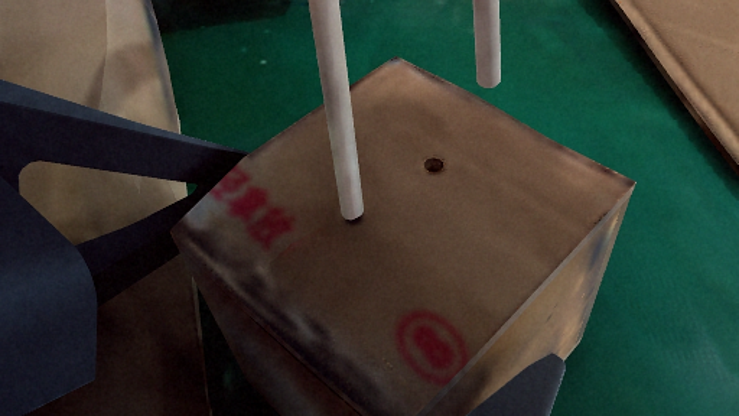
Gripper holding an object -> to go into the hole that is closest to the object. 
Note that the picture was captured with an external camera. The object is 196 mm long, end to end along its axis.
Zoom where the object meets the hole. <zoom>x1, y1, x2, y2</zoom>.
<zoom>360, 0, 640, 280</zoom>
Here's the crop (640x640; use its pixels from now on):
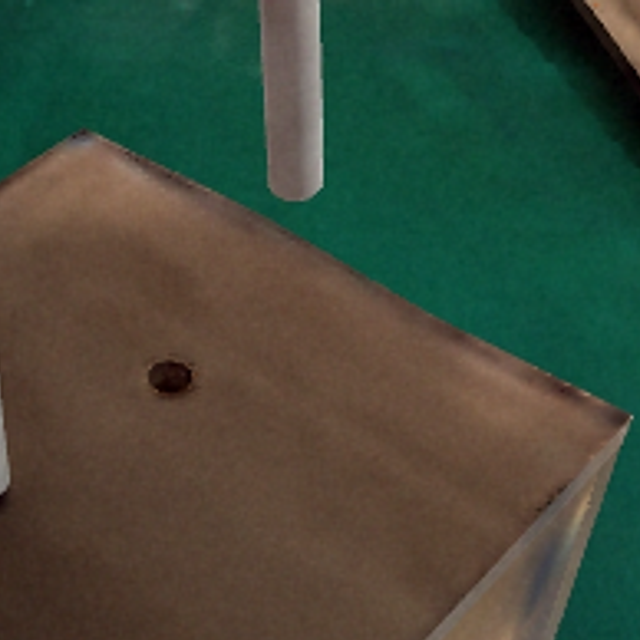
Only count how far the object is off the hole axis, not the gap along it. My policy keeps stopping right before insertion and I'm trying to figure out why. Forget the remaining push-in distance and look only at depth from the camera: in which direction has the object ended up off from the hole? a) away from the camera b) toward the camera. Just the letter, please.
a
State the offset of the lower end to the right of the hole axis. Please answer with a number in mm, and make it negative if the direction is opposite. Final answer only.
10
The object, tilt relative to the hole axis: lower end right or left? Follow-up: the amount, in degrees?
Right, 8°
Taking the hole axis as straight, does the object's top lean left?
Yes
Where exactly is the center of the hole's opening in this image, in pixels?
[169, 376]
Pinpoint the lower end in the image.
[296, 189]
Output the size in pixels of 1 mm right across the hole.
10.1
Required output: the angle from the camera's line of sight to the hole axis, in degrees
45°
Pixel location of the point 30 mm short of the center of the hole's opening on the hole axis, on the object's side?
[184, 126]
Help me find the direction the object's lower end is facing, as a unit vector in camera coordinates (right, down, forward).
[0.16, 0.67, 0.72]
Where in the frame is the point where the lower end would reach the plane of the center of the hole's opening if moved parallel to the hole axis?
[272, 368]
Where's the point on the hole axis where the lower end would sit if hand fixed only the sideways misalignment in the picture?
[180, 199]
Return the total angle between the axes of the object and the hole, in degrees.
8°
